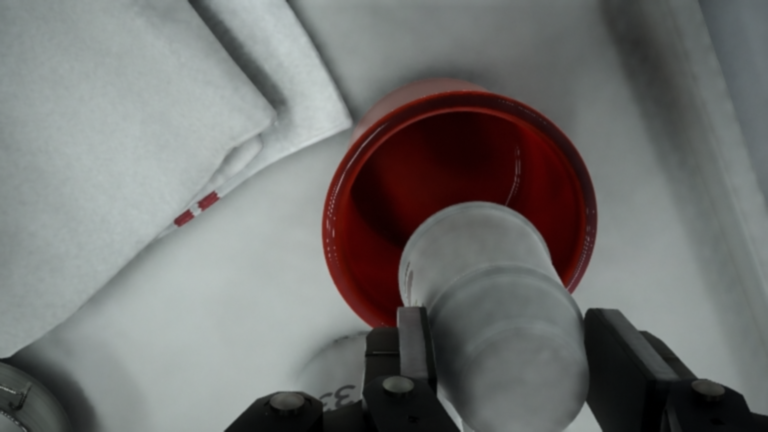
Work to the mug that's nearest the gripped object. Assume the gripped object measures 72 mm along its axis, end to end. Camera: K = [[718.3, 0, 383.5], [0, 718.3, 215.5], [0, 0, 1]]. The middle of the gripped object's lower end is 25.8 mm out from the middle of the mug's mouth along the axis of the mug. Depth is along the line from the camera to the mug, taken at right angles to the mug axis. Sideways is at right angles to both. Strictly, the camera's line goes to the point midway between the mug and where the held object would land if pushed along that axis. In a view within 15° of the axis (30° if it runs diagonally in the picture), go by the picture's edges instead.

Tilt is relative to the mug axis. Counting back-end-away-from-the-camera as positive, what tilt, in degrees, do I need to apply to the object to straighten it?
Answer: 4.3 degrees
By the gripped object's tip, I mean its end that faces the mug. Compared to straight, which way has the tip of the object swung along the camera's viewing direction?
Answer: Away from the camera
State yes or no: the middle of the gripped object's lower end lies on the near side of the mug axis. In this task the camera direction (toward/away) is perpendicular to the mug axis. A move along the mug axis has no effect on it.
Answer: no
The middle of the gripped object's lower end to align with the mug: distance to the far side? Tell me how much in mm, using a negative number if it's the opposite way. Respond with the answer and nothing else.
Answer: -4.8
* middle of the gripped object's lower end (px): (474, 275)
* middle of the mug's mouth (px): (458, 231)
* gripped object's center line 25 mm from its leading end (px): (487, 306)
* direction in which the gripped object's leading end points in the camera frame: [-0.02, -0.25, 0.97]
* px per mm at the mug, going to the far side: 2.8
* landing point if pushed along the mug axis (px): (462, 244)
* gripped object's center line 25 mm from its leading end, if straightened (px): (489, 312)
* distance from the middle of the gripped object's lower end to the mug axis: 4.8 mm
